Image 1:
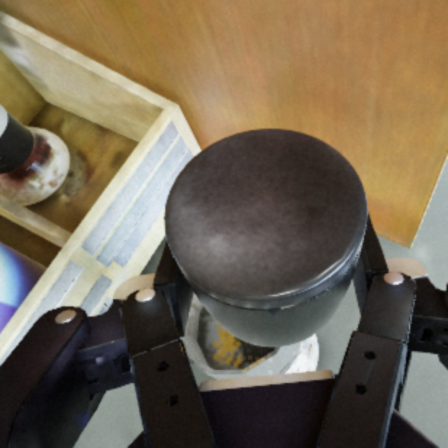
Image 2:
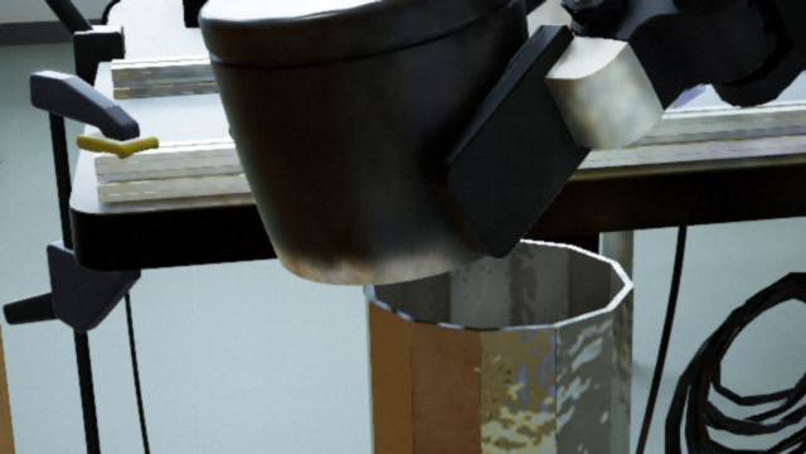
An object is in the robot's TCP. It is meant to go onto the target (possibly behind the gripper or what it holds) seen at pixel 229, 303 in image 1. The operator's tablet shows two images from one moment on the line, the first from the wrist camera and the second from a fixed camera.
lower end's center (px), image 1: (275, 277)
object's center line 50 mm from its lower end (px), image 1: (265, 200)
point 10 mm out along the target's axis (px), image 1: (224, 297)
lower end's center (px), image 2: (408, 230)
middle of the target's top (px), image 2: (497, 279)
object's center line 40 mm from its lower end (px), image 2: (366, 29)
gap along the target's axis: 7 mm
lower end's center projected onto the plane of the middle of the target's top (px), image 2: (409, 263)
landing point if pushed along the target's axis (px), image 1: (277, 281)
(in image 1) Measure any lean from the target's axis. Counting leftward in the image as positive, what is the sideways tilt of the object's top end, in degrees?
-3°
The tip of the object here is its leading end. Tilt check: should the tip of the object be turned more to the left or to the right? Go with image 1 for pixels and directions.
right
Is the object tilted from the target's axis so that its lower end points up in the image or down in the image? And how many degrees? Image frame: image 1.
down, 10°
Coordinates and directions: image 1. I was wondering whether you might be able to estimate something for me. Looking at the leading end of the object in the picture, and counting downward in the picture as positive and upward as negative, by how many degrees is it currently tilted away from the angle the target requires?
+10°
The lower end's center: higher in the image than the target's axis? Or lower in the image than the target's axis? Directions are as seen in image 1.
higher
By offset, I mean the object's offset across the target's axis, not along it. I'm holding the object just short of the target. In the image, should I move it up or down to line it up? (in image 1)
down
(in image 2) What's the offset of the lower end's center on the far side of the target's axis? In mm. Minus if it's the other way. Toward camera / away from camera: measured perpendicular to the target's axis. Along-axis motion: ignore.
10
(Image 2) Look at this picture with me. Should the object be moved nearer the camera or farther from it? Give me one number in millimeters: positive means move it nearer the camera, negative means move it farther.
+10 mm
